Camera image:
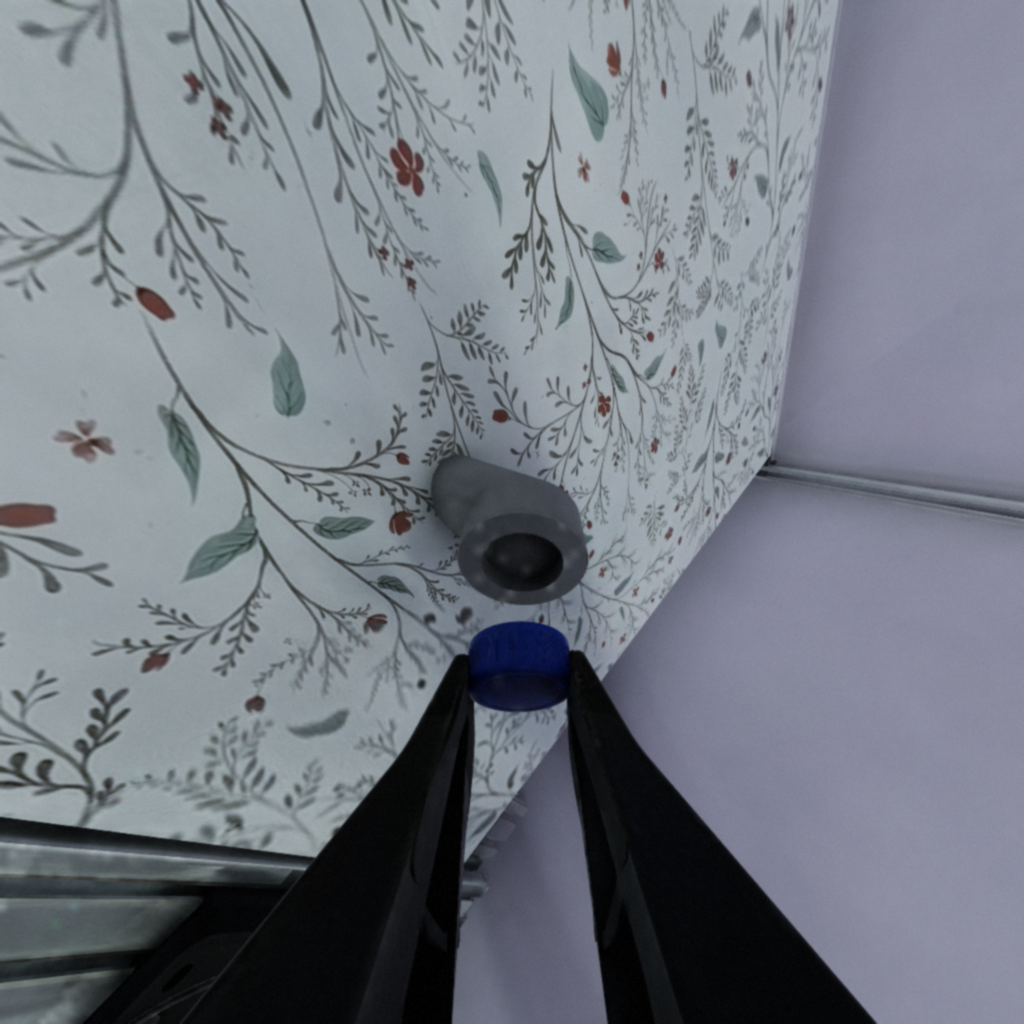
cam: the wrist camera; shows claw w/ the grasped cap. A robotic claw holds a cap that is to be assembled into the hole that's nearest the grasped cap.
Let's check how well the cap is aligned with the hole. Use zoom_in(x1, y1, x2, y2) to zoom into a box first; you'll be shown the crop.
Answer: zoom_in(400, 480, 670, 750)
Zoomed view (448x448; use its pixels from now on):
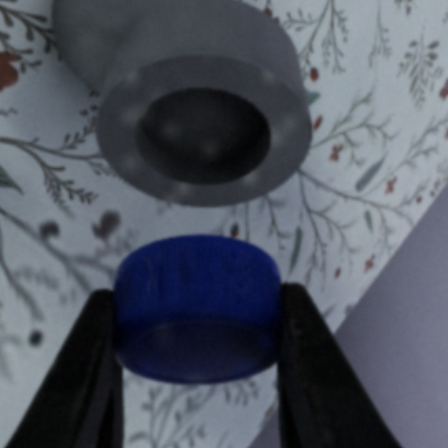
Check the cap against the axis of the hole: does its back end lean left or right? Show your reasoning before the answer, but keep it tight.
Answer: Leading end at x=197, y=281
10 mm back along its center line: x=199, y=338
If it were straight, that would be at x=195, y=337
The difference has a component of 4.0 px right
At about 5.98 px/mm, that's 4.0 / 5.98 = 0.7 mm
Its back end leans asin(0.7 / 10) = 4° that way, so its leading end points left
Final answer: Right
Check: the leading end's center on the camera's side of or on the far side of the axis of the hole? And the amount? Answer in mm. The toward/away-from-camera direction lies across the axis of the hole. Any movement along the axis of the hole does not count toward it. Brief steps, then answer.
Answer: Leading end at x=197, y=281, hole at x=202, y=140
Gap along the axis ≈ 34.9 mm
Pushed straight in, it lands at x=202, y=141
Its miss has a component of 1.7 px away from the camera
Scale that way ≈ 3.0 px/mm
Offset = 1.7 / 3.0 = 0.6 mm
Final answer: 0.6 mm to the far side
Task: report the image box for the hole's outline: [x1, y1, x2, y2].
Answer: [134, 88, 270, 185]
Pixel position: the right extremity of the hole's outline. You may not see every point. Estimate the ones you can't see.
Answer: x=270, y=143
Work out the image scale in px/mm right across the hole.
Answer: 4.3
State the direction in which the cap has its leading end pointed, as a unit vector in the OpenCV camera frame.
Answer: [-0.01, -0.63, 0.78]
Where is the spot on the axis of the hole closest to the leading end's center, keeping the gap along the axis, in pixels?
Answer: x=197, y=279
